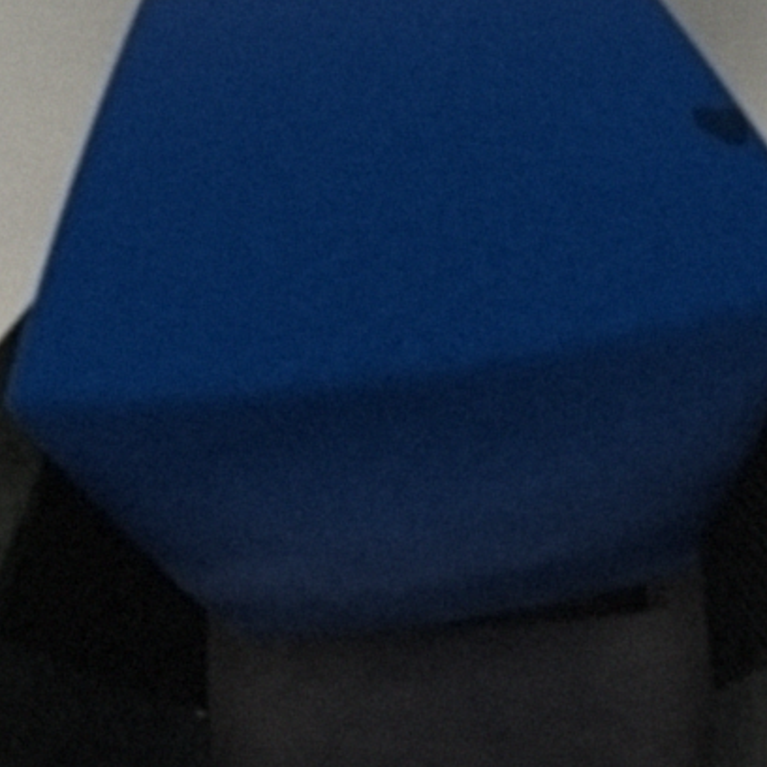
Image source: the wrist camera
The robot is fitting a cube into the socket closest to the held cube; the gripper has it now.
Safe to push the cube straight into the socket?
Not yet. Swing the cube's back end 6° to the far side, pivoting on its leading end. Turn it 8° clockwise, as seen from its back end. Move the cube 2 mm right and 5 mm to the far side. Then slide it straight in.
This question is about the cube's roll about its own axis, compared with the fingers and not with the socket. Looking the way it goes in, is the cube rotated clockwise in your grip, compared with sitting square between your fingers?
No
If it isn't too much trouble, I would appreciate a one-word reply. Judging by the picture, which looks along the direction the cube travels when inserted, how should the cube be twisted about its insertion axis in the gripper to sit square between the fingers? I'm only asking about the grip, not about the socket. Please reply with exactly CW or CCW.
CW
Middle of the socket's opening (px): (464, 460)
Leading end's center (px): (442, 425)
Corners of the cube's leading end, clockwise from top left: (248, 296), (587, 247), (702, 568), (243, 640)
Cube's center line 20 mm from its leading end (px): (427, 329)
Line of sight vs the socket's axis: 33°
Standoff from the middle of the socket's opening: 16 mm
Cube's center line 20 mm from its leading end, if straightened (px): (427, 312)
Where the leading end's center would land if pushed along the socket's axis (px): (452, 492)
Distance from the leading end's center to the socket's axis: 6 mm
